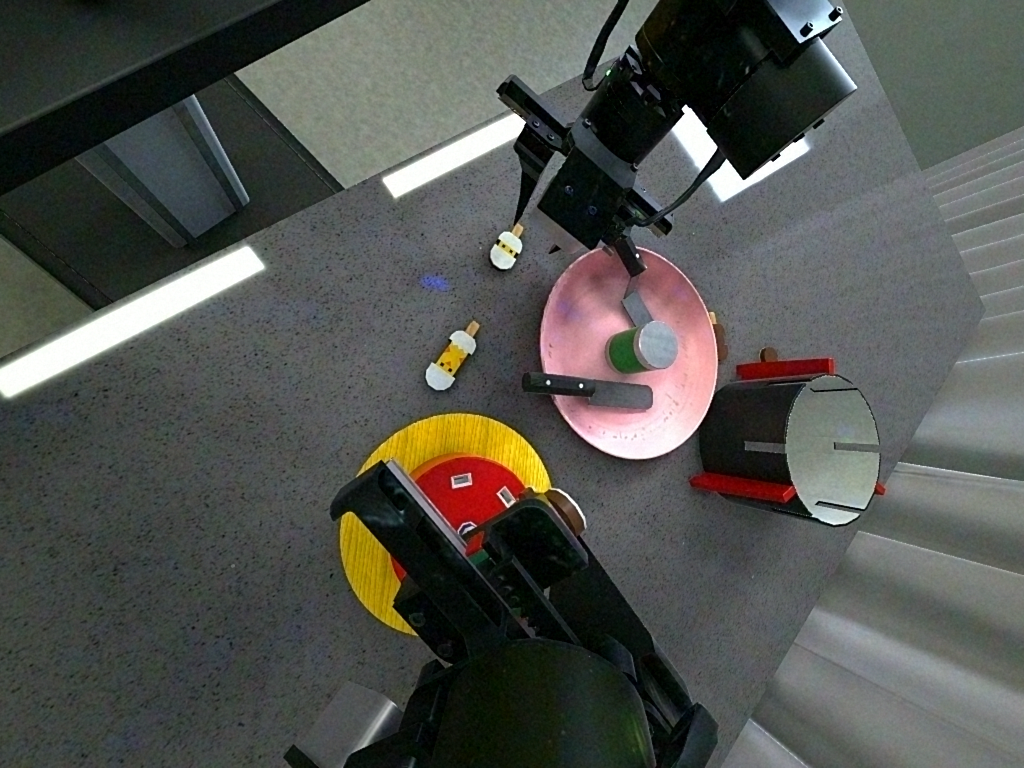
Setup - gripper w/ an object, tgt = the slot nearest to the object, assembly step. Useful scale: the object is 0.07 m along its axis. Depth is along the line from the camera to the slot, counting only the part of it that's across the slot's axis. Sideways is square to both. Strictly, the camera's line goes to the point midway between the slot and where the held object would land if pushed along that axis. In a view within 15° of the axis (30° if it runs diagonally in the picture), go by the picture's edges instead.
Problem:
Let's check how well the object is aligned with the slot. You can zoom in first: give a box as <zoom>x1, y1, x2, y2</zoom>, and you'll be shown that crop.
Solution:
<zoom>450, 440, 550, 540</zoom>
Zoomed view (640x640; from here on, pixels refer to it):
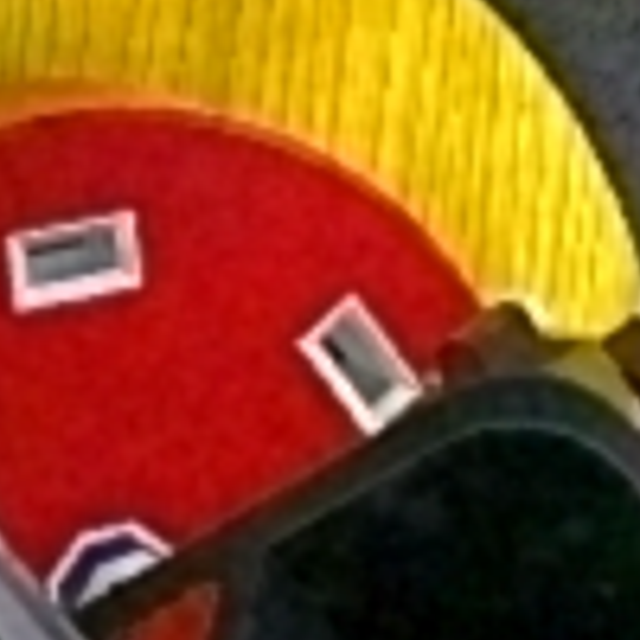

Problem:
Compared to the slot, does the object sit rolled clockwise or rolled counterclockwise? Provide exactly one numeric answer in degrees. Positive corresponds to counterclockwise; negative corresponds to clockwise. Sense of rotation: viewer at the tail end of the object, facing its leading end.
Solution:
-7

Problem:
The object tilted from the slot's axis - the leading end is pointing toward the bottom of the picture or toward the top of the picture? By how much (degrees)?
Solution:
Unclear from this view: somewhere between 1° up and 46° down. I'd look again from closer, or from another side.
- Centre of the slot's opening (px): (361, 366)
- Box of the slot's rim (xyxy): [312, 308, 410, 423]
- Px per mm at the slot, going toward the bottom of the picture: 9.1
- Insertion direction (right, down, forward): [-0.36, 0.08, 0.93]
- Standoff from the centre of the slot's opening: 24.8 mm
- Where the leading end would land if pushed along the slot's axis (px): (357, 362)
